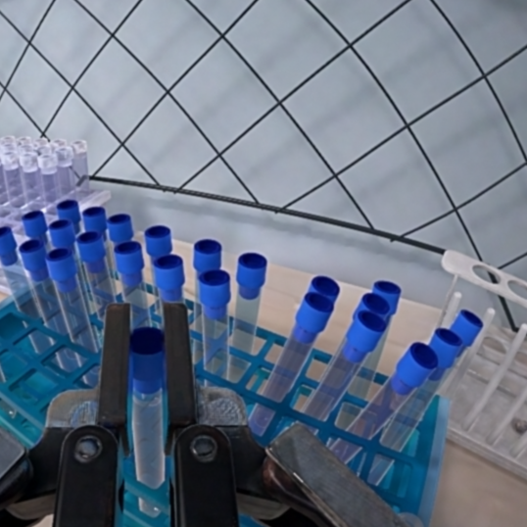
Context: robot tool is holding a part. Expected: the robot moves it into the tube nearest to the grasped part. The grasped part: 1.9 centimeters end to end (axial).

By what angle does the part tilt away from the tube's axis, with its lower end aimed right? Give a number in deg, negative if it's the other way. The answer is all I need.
-1

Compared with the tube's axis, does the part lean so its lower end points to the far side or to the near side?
near side

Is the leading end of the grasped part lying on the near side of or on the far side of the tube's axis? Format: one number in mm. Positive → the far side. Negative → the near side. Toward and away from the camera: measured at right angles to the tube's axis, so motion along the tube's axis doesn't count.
-0.1

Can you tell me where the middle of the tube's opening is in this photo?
(147, 389)

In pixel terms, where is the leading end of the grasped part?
(147, 384)

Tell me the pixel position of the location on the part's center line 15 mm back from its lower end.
(147, 349)

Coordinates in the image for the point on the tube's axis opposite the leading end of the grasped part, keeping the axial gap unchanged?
(147, 384)

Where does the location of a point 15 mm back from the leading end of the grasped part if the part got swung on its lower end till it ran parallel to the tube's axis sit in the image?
(146, 351)

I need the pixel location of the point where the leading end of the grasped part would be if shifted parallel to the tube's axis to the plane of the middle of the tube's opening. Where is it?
(147, 390)
